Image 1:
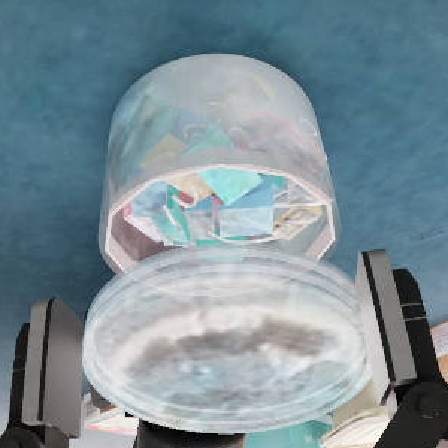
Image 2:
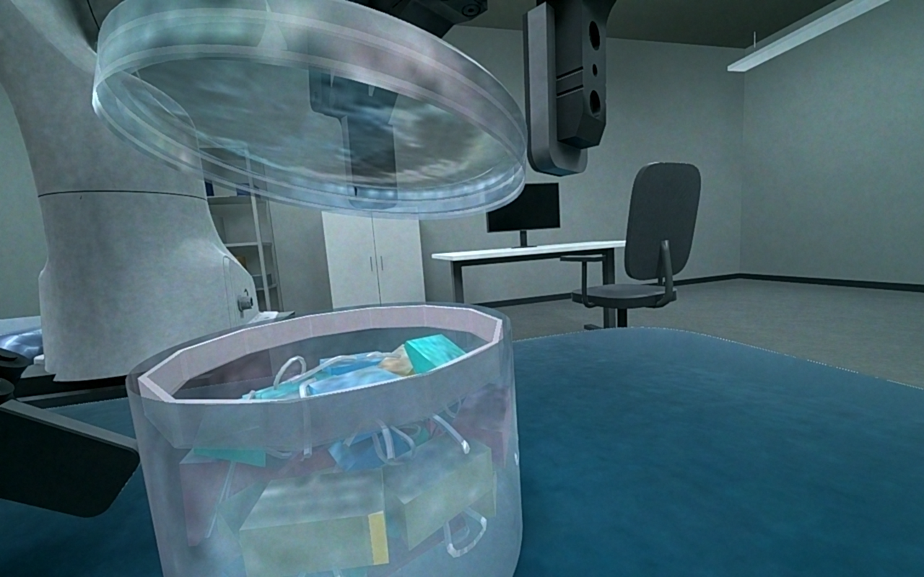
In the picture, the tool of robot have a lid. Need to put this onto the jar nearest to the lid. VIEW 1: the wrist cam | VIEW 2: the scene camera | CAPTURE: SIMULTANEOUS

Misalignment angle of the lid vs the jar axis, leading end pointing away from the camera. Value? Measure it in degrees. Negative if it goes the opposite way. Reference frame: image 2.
-6

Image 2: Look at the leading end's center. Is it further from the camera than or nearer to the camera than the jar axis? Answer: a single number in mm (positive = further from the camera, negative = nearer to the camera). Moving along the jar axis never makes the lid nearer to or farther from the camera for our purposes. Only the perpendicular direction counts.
0

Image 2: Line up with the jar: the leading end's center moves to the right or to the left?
left

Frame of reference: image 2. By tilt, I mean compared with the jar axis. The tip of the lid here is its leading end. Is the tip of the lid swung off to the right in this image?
No.

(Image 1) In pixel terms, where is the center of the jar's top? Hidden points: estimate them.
x=220, y=243

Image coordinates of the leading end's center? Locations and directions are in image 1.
x=230, y=344

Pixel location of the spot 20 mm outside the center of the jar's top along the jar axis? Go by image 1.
x=223, y=287

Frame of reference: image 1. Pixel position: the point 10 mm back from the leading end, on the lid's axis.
x=231, y=369

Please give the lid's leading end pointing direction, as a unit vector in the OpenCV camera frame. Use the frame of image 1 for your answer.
[-0.02, -0.80, 0.60]

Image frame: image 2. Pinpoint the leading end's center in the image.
x=345, y=178

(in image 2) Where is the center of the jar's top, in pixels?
x=347, y=334

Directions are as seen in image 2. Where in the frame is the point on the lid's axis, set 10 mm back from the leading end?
x=348, y=144

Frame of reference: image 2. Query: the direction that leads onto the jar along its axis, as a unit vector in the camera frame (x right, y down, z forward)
[0.07, 0.99, 0.13]

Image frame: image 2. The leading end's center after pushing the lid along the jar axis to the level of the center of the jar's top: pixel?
x=362, y=332

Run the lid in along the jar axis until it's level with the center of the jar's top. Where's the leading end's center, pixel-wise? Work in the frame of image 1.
x=223, y=237
